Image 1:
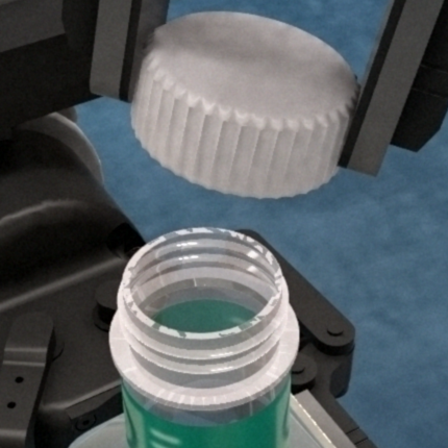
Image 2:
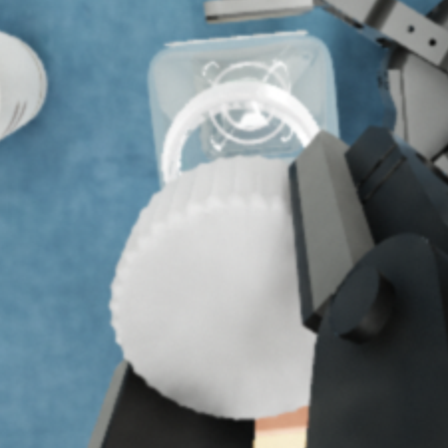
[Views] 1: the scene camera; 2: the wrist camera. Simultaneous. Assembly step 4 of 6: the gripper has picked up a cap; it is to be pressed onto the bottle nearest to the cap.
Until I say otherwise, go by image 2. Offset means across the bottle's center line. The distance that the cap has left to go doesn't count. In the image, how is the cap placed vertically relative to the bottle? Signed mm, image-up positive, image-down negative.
-7.9 mm
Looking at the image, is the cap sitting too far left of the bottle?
No
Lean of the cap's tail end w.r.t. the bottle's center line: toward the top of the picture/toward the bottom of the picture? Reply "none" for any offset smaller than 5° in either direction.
Down
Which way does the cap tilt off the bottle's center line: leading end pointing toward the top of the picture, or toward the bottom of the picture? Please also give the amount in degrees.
12° up
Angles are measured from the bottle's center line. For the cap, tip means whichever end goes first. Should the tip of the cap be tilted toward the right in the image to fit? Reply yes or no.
no
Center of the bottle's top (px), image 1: (202, 280)
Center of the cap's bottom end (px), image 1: (237, 134)
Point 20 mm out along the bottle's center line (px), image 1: (199, 197)
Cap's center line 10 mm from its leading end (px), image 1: (249, 83)
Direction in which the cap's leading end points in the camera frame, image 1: [-0.18, 0.73, 0.65]
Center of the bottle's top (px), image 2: (243, 175)
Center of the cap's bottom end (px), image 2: (249, 263)
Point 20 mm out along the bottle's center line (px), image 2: (241, 198)
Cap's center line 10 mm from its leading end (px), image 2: (246, 302)
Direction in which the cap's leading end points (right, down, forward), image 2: [-0.04, -0.33, 0.94]
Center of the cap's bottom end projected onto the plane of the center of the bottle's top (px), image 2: (250, 212)
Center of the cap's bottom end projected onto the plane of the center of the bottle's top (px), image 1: (237, 263)
